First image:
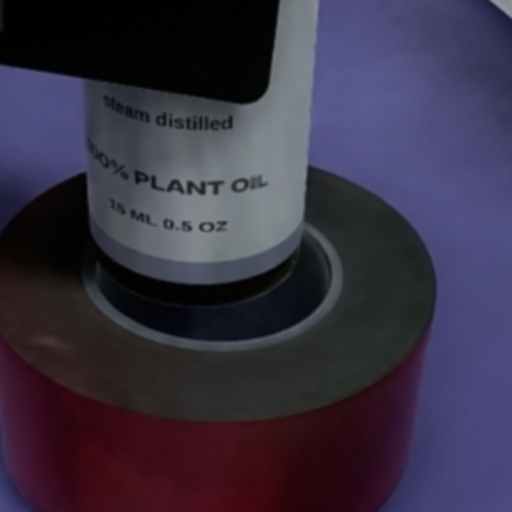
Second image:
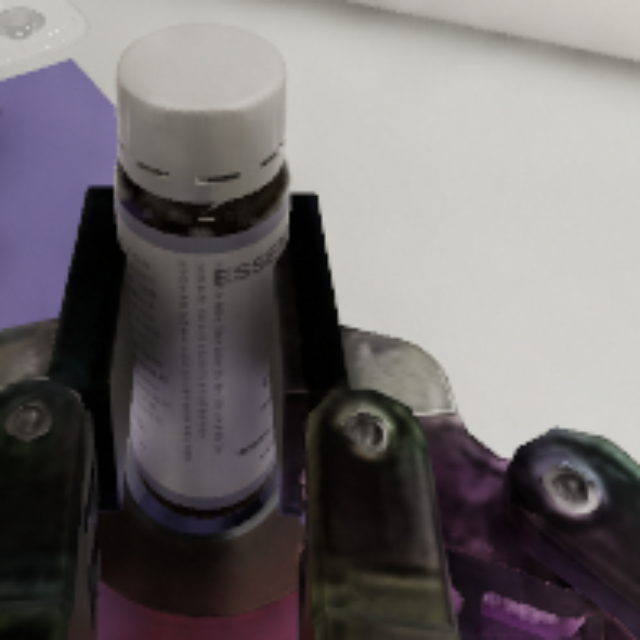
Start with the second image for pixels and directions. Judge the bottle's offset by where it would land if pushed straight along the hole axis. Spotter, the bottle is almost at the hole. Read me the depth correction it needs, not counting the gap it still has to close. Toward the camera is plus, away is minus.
-1.7 mm
